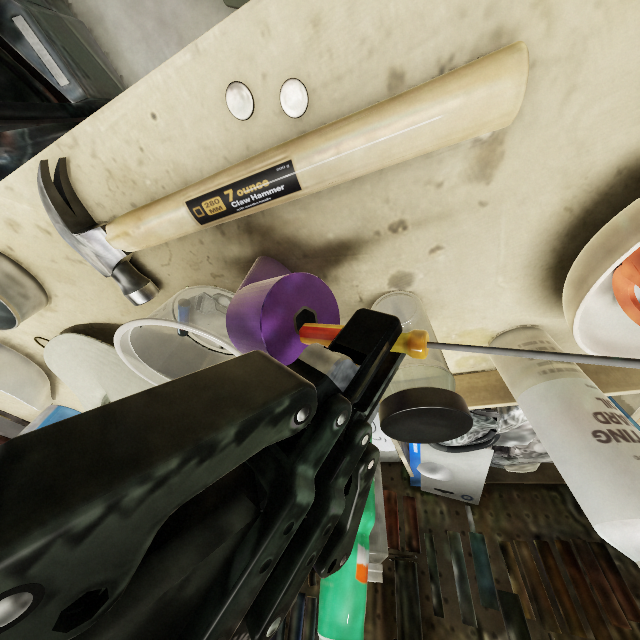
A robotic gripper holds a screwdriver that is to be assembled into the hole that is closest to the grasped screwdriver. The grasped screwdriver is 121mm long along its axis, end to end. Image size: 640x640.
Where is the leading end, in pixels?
(304, 333)
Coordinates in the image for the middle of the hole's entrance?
(306, 321)
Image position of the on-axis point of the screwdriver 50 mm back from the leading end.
(398, 342)
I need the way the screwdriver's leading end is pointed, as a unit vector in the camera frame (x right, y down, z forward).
[-0.81, -0.04, 0.58]
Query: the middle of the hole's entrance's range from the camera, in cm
12.5 cm
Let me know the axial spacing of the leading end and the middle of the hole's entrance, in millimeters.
2 mm
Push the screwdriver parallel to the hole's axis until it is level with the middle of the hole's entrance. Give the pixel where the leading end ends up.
(302, 333)
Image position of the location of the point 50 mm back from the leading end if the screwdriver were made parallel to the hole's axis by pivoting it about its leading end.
(385, 341)
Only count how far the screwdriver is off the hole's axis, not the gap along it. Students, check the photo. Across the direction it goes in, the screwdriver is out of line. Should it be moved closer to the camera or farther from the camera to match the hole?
Farther
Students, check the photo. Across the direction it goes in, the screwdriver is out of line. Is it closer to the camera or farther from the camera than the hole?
Closer
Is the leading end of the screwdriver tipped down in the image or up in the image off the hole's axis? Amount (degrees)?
0°
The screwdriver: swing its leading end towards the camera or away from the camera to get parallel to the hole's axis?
away
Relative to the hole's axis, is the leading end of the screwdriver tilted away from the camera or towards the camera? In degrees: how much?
towards, 14°
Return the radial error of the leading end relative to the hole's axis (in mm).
7 mm
